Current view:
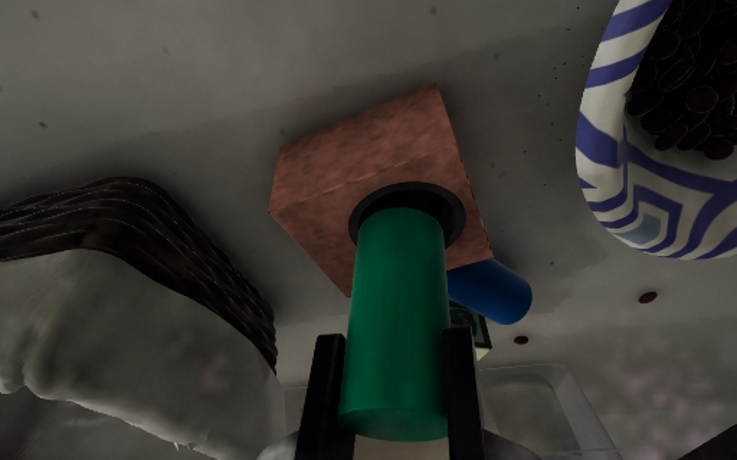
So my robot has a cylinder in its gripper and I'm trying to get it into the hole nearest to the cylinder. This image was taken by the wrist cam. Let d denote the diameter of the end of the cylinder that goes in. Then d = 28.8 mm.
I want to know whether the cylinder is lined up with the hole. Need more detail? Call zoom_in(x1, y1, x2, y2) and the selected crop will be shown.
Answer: zoom_in(250, 60, 650, 460)
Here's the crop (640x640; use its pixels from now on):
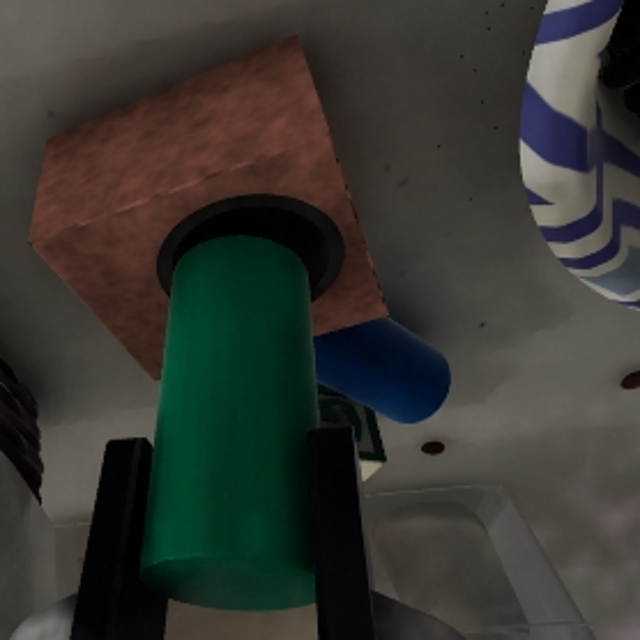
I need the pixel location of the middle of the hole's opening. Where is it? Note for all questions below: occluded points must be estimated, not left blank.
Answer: (250, 266)
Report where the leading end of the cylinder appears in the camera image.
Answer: (240, 281)
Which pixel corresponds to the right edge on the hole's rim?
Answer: (329, 255)
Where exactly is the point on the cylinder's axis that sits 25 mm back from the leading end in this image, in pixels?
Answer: (237, 383)
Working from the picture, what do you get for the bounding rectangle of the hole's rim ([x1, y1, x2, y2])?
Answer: [171, 206, 329, 315]
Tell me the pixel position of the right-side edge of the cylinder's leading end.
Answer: (308, 278)
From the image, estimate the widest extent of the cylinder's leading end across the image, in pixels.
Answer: 135
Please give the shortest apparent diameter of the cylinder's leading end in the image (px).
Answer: 88
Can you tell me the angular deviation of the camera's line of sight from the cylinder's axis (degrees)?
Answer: 50
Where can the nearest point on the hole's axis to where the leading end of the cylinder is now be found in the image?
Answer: (252, 280)
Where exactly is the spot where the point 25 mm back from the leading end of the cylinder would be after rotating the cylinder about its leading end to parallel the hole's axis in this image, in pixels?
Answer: (253, 382)
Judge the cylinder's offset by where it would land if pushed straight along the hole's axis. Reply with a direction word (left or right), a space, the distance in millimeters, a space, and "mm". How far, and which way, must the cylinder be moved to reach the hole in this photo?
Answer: right 3 mm
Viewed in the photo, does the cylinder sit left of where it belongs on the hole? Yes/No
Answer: Yes
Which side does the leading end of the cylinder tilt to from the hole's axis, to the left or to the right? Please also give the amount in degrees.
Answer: 7° right
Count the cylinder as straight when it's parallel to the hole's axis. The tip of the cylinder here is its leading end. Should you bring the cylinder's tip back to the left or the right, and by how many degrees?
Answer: The left, 7°
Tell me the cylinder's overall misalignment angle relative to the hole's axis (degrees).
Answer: 7
